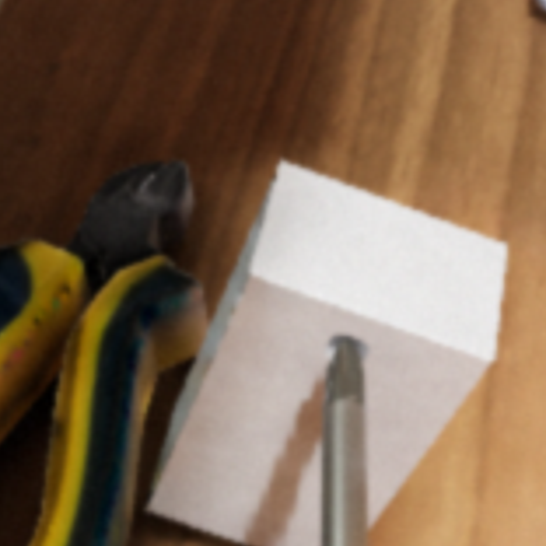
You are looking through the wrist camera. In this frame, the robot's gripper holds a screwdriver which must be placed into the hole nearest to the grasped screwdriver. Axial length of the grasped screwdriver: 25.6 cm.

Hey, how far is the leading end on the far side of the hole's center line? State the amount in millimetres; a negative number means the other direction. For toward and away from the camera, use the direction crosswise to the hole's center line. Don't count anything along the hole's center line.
-5.2

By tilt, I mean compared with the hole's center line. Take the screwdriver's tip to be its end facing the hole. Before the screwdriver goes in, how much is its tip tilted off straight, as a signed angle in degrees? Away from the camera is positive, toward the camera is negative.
+8°

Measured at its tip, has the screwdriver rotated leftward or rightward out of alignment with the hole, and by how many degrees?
Leftward, 8°

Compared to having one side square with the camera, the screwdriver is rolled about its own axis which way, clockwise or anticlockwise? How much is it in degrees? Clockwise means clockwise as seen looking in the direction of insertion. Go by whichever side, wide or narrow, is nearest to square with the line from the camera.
Can't tell exactly from this view: somewhere between 49° clockwise and 13° clockwise. A closer look or another angle would help.
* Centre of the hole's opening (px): (347, 350)
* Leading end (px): (344, 341)
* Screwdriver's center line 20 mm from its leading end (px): (344, 441)
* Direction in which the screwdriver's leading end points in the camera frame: [0.04, -0.71, 0.71]
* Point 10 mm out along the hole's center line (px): (336, 402)
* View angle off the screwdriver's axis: 41°
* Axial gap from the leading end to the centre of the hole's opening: 3.1 mm
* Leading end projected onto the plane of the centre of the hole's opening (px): (347, 326)
